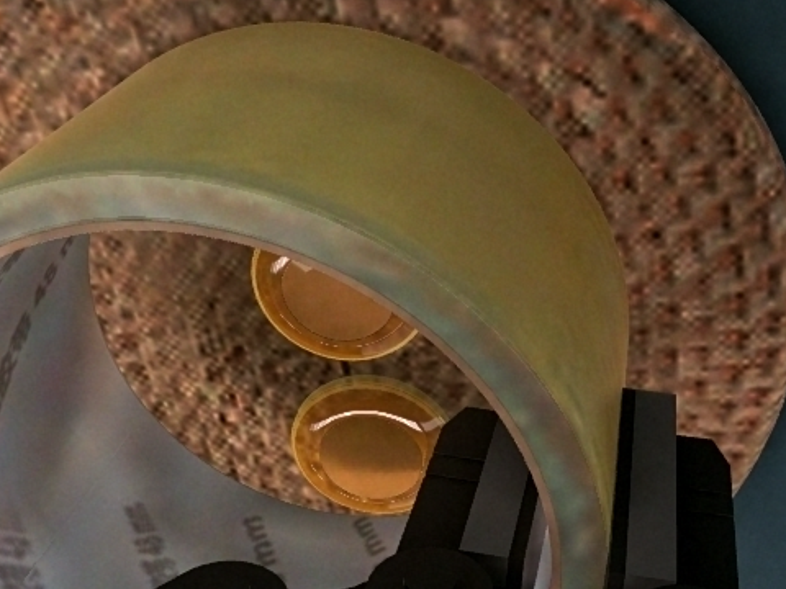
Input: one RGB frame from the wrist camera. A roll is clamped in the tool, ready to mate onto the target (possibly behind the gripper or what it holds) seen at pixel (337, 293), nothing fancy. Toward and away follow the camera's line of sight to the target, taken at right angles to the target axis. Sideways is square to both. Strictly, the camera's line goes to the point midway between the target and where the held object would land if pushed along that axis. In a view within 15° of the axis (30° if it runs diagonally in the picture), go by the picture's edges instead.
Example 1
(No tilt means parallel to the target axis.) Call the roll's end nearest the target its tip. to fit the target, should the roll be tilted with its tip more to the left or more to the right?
left
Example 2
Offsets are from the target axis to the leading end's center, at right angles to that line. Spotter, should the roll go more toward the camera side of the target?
No
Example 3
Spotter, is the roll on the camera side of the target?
Yes
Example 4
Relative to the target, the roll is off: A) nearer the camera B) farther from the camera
A
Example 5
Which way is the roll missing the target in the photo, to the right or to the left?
It's missing it to the right.
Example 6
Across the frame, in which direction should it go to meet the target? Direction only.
left
